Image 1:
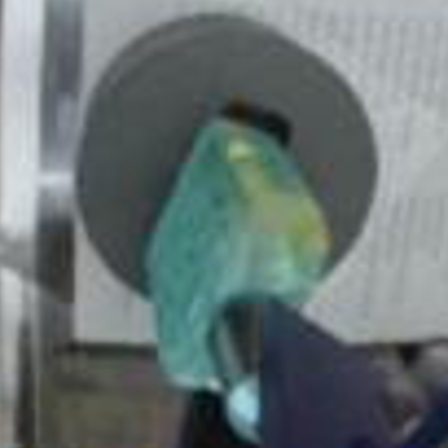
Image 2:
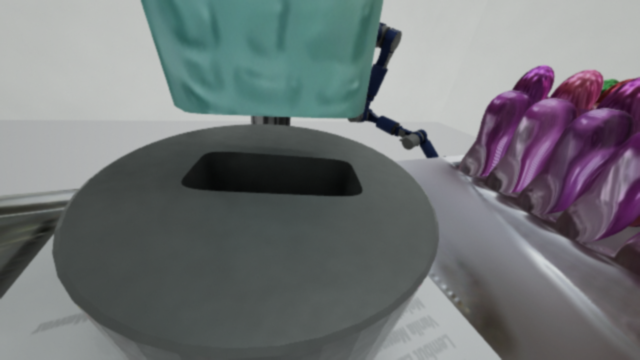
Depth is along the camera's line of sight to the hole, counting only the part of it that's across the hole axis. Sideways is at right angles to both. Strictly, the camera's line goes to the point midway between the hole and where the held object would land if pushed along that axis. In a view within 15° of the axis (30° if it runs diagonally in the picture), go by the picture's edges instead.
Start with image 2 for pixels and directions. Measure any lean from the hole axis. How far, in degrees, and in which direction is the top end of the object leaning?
4° to the left
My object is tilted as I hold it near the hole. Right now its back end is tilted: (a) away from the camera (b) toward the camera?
b
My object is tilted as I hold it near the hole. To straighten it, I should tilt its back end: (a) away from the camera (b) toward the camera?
a
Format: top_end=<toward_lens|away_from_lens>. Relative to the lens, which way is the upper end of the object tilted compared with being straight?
top_end=toward_lens
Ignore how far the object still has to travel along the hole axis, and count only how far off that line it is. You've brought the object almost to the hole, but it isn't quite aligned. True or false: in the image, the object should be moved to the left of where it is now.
False
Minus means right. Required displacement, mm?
-1.6 mm
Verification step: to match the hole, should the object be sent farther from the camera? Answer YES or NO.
NO
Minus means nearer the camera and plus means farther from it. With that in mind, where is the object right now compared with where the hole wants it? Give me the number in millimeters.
+9.8 mm
